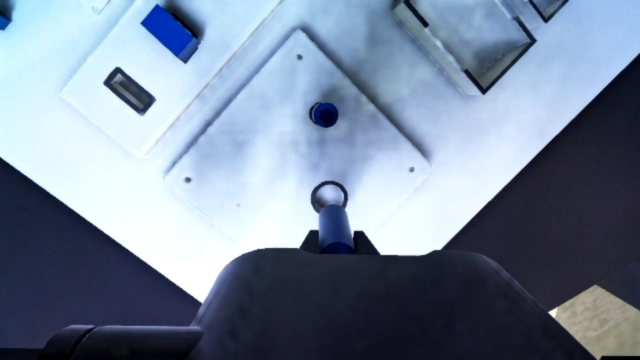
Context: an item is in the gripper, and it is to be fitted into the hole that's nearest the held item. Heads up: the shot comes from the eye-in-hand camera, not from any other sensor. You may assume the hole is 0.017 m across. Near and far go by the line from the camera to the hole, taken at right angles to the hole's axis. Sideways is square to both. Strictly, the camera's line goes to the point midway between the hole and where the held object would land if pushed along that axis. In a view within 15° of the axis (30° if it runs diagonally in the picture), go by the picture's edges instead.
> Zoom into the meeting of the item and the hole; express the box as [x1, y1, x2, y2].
[280, 170, 390, 280]
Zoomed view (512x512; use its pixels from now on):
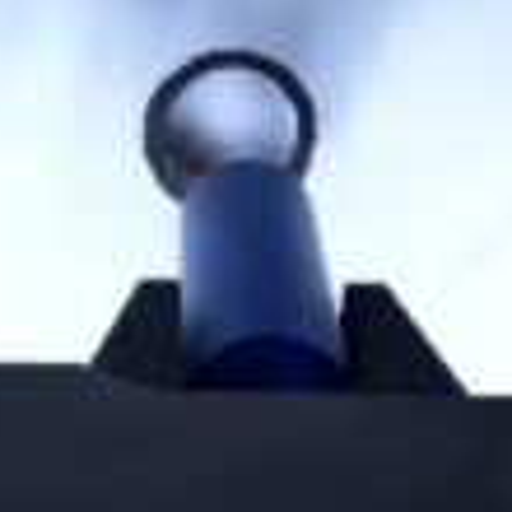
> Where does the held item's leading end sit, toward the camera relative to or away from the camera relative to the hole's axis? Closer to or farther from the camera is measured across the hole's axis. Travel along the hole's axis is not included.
Away
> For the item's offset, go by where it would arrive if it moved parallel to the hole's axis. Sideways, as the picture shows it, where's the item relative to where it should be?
Too far left
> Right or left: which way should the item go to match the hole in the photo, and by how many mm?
Right, 2.8 mm
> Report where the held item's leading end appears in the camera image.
x=247, y=223
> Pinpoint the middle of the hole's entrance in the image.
x=231, y=134
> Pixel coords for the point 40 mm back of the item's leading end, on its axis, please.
x=260, y=373
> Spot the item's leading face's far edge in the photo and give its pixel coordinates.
x=274, y=281
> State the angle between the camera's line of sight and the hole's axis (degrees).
18°
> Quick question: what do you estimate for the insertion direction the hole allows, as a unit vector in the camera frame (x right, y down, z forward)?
[-0.11, -0.22, 0.97]
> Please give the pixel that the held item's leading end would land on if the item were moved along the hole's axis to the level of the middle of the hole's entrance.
x=228, y=180
